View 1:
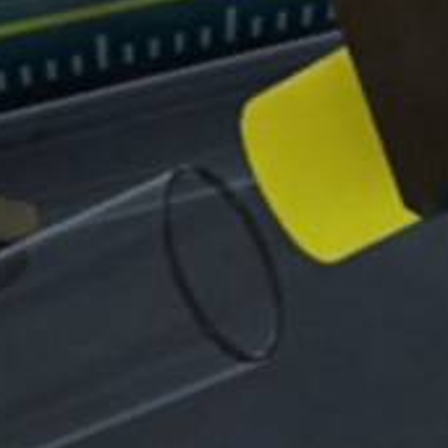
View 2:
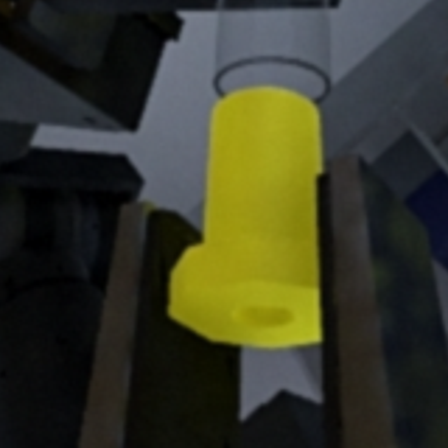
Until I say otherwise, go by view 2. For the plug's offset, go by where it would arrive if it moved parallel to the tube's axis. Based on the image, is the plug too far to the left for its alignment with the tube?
Yes
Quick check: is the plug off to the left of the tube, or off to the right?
It's off to the left.
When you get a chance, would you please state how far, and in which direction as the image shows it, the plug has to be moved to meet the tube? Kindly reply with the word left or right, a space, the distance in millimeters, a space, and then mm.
right 1.0 mm
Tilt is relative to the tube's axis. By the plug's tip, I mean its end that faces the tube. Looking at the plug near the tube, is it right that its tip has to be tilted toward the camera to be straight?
Yes
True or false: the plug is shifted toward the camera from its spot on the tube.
True
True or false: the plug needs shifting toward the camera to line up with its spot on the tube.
False
